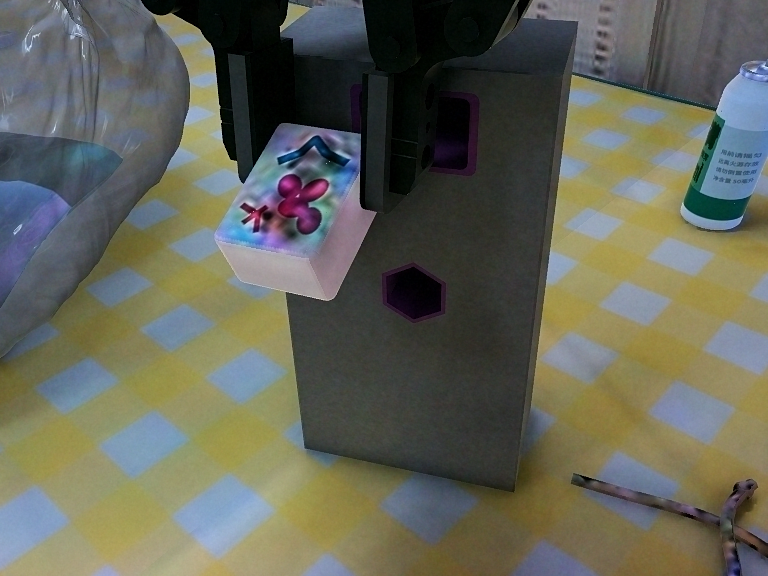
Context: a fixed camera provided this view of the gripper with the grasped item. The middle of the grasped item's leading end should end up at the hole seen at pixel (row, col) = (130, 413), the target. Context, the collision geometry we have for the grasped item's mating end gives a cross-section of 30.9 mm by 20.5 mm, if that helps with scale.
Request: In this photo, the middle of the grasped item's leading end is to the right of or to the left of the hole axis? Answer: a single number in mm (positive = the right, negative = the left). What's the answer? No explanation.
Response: -19.9
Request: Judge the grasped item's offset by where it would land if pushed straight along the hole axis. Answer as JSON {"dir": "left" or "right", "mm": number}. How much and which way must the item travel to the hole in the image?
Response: {"dir": "right", "mm": 19.9}
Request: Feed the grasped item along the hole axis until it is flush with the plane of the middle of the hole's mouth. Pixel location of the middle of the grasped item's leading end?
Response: [347, 138]
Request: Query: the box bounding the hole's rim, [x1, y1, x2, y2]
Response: [358, 89, 470, 170]
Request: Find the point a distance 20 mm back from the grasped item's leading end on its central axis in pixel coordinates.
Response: [306, 205]
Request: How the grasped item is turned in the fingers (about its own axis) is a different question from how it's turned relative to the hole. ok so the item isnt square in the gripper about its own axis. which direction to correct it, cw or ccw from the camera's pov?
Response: cw
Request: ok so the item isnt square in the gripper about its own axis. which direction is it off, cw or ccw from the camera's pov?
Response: ccw
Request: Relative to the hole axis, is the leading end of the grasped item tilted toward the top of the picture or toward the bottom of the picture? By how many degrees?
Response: 22 degrees up
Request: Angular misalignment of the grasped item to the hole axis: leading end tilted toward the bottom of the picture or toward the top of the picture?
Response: up
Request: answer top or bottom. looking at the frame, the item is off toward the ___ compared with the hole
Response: bottom
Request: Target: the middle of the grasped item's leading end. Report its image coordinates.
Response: [336, 152]
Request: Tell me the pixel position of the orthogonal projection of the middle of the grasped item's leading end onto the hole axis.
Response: [404, 144]
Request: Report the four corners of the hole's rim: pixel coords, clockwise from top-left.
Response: [358, 89], [470, 99], [467, 170], [361, 158]
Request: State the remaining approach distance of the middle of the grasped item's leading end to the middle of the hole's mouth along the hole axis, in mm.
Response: 9.3 mm
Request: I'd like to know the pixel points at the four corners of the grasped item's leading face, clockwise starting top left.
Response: [279, 118], [377, 133], [392, 184], [300, 168]
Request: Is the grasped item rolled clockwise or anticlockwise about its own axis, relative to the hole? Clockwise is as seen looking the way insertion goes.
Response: anticlockwise
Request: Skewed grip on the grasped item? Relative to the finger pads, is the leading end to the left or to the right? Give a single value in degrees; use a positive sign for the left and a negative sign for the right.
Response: 0
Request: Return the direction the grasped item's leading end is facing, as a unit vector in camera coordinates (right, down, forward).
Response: [0.37, -0.80, 0.47]
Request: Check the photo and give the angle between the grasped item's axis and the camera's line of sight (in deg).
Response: 55
